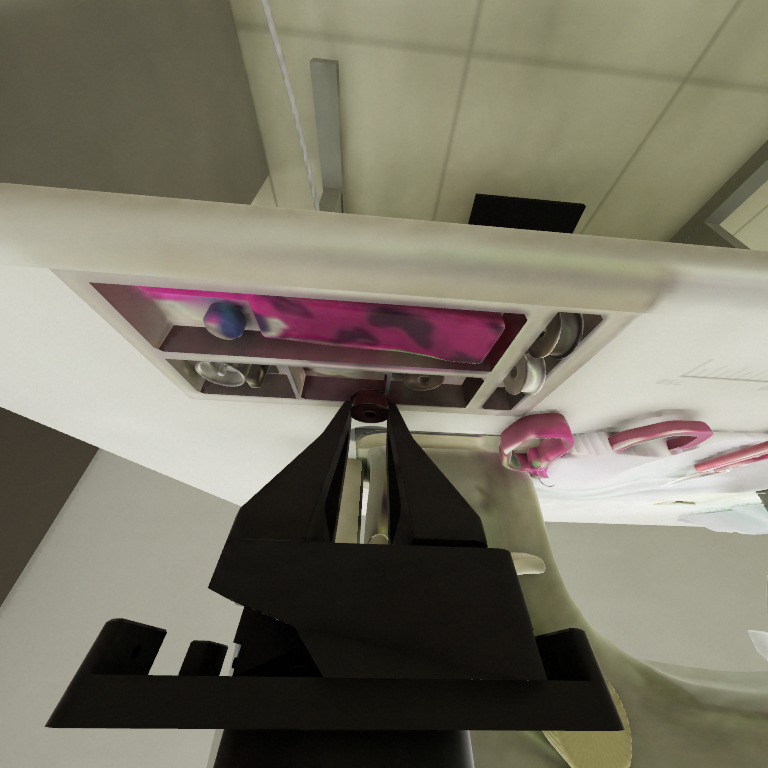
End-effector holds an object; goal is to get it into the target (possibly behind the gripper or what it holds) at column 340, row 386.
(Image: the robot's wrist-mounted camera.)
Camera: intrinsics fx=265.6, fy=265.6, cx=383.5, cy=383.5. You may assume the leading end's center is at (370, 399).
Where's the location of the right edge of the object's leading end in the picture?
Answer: (390, 401)
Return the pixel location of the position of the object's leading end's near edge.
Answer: (372, 389)
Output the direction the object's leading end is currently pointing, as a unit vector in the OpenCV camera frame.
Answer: [0.04, -0.83, 0.56]
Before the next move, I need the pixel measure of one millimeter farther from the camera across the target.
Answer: 1.1
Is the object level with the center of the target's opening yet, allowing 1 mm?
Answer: yes
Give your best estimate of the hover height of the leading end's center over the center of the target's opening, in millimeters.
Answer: 0.8 mm
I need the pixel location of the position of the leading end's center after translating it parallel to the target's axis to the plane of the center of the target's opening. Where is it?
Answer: (370, 398)
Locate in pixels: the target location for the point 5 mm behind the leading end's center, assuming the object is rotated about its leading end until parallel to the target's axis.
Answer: (370, 408)
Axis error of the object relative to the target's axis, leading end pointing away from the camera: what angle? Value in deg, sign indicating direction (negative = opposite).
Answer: +1
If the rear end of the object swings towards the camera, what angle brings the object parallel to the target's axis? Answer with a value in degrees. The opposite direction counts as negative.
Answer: -1
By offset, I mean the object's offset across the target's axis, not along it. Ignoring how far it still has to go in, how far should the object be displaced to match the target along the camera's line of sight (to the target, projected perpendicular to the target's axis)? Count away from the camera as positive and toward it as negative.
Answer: -9.0 mm
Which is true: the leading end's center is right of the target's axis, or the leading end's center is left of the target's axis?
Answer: right
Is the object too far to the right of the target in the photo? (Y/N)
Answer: Y
